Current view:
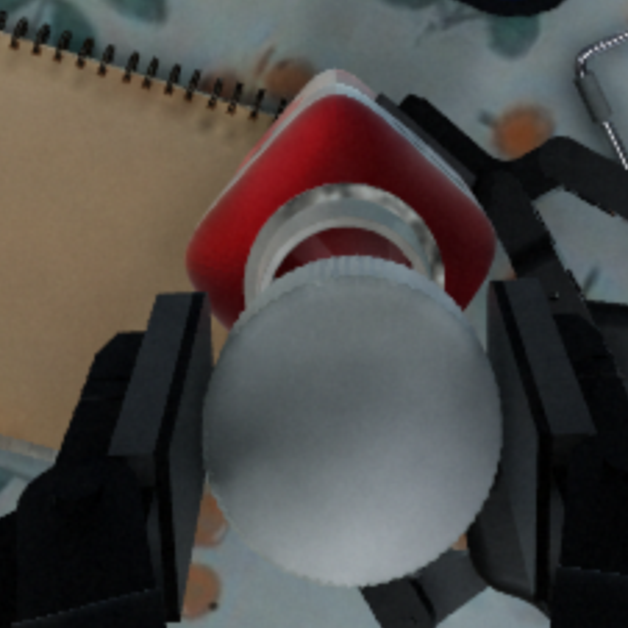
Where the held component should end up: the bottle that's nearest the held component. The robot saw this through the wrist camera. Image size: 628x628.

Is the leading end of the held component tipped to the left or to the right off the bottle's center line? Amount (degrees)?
Right, 1.0°
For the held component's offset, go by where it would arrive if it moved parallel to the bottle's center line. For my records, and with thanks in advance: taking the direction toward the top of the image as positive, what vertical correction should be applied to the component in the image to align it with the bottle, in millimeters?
+1.7 mm
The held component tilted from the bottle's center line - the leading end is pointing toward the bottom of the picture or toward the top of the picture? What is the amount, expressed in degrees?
Down, 3.2°
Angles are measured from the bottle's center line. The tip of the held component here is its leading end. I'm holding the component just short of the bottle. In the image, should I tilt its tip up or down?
Up
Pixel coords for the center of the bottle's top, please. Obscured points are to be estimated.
(345, 305)
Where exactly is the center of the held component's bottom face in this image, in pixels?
(352, 396)
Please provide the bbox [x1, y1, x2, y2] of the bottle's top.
[257, 217, 433, 394]
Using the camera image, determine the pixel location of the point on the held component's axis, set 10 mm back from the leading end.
(352, 416)
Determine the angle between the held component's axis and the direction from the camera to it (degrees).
15.3°
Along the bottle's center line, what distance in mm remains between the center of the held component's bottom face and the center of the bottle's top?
Unclear from nearly end-on: roughly 39 to 62 mm. A look from the side would settle it.
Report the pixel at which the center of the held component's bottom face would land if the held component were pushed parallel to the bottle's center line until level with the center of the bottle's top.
(346, 314)
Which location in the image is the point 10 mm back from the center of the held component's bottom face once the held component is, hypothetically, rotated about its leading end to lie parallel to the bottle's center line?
(353, 420)
